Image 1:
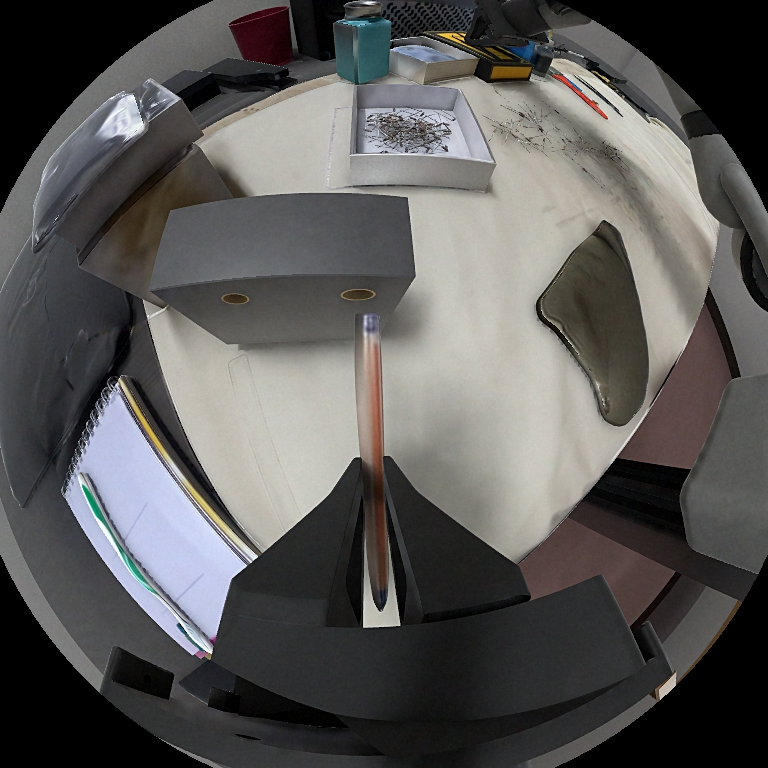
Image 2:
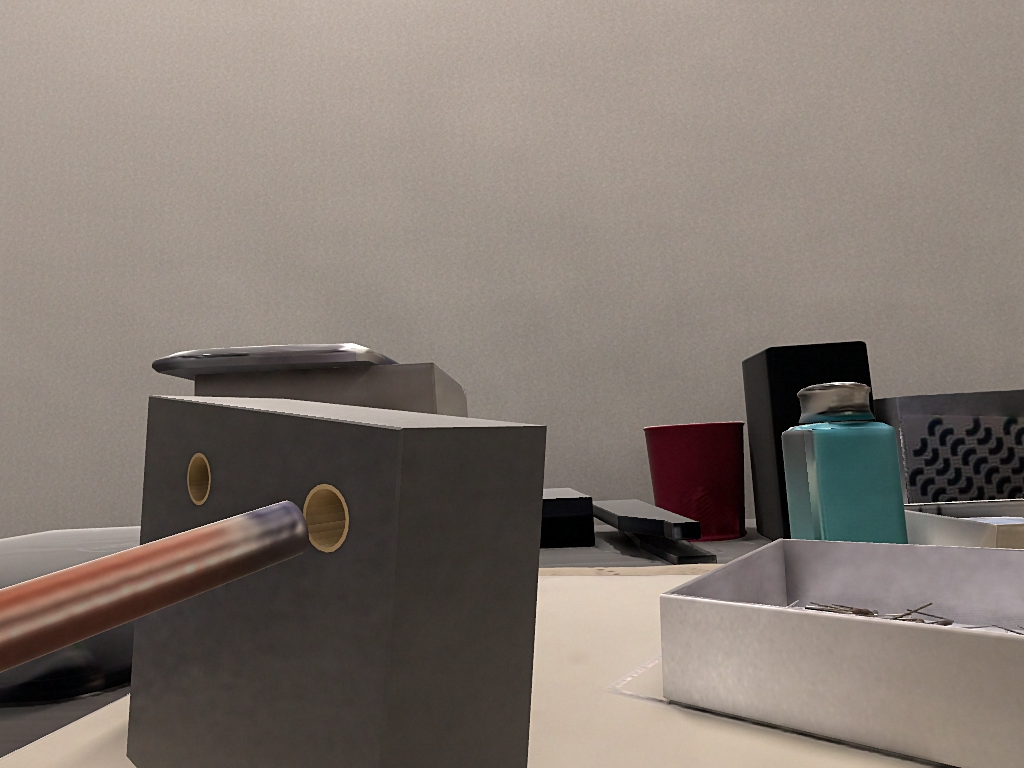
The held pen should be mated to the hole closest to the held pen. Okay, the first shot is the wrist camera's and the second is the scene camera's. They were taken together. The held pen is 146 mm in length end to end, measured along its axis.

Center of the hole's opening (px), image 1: (358, 294)
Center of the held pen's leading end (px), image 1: (367, 314)
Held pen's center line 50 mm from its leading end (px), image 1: (371, 444)
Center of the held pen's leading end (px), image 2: (292, 527)
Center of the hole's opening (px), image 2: (324, 517)
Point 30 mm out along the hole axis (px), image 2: (126, 545)
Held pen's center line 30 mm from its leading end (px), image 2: (65, 607)
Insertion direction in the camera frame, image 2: [0.64, 0.04, 0.77]
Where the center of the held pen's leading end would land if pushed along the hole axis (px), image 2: (336, 520)
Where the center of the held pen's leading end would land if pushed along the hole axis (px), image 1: (366, 294)

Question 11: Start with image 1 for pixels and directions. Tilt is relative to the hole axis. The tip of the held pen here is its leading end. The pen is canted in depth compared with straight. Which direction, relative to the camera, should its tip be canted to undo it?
Away from the camera

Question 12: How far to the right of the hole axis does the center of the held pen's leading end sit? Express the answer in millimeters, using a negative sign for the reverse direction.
3.3

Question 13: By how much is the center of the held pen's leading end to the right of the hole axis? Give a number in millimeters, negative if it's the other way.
3.3
